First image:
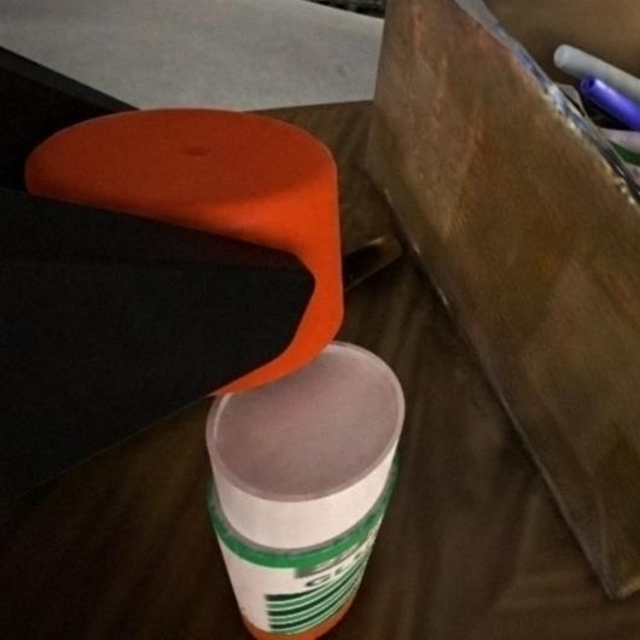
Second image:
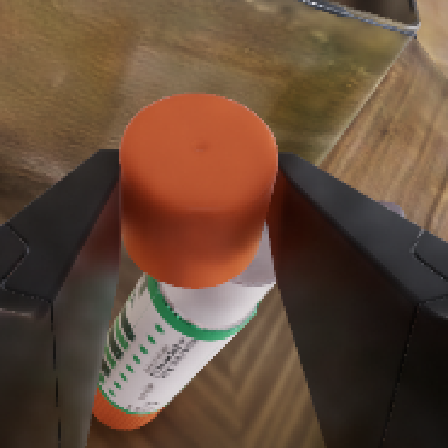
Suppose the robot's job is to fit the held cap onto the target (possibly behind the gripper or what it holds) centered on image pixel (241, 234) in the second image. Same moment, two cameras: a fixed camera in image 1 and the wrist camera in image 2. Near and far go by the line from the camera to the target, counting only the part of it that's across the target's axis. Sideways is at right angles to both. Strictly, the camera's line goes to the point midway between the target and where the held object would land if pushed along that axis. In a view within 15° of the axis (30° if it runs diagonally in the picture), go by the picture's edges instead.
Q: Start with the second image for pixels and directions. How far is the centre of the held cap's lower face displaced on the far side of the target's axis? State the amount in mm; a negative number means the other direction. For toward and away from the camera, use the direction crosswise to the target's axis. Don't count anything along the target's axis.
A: -11
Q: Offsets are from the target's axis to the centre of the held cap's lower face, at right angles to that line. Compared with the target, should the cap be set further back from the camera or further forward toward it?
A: Further back
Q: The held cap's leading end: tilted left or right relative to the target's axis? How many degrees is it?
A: Right, 14°
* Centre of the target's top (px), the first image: [313, 412]
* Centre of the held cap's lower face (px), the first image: [229, 319]
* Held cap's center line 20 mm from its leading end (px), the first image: [202, 178]
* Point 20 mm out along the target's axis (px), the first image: [318, 330]
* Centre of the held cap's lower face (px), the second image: [190, 226]
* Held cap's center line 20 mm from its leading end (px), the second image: [198, 158]
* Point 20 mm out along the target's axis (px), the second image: [283, 179]
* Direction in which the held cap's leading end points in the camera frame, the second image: [-0.03, 0.67, 0.75]
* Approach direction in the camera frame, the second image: [-0.29, 0.61, 0.73]
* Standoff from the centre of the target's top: 7 mm
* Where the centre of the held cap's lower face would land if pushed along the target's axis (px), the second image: [178, 245]
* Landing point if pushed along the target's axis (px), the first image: [233, 349]
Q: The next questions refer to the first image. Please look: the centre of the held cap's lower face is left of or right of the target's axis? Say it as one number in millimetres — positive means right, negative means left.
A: -9
